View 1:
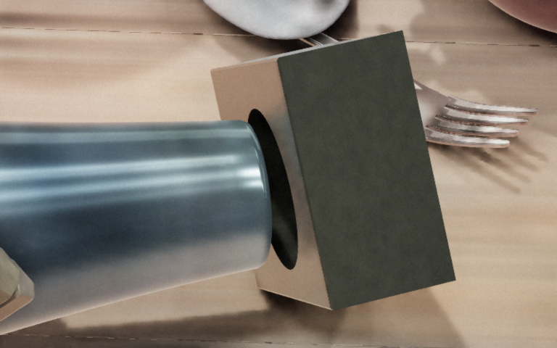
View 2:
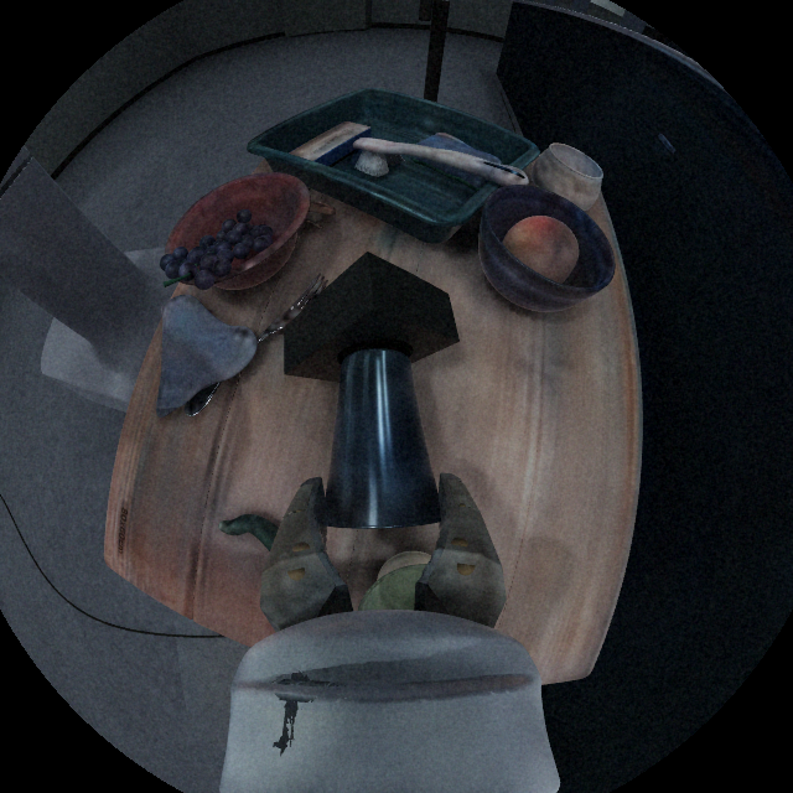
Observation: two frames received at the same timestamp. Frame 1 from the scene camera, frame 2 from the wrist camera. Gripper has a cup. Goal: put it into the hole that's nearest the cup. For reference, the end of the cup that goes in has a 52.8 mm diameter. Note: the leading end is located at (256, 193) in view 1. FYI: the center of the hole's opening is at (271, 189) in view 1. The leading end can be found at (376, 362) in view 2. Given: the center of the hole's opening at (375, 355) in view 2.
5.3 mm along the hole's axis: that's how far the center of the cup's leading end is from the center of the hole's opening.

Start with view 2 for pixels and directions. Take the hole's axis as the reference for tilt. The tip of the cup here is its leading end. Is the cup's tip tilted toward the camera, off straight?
No.
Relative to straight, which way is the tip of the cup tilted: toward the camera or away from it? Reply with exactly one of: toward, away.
away
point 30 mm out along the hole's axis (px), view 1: (182, 210)
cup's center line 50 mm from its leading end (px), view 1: (103, 211)
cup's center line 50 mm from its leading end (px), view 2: (378, 433)
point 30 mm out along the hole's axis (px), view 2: (380, 397)
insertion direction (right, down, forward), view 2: [-0.13, -0.96, 0.25]
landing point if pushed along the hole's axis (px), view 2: (375, 355)
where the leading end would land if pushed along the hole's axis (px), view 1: (272, 189)
